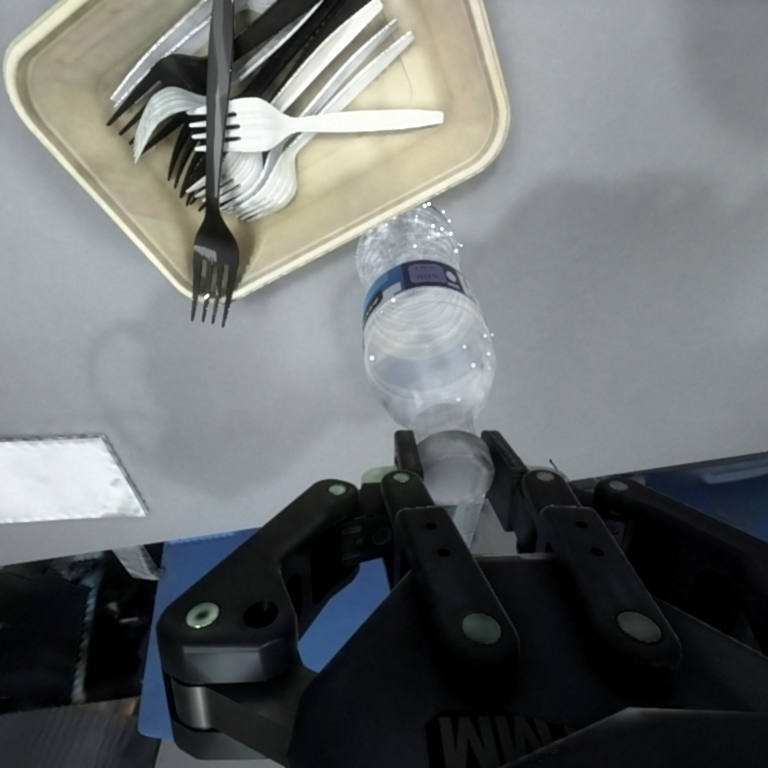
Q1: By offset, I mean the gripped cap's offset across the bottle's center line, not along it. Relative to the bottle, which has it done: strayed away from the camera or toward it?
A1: away
